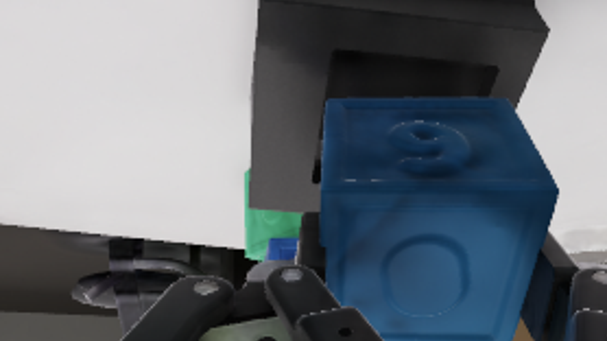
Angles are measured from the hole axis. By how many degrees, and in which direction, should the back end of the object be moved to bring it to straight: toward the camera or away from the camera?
7.9°, away from the camera
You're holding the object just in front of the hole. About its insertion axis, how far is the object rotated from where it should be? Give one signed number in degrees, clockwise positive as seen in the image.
-7.5°
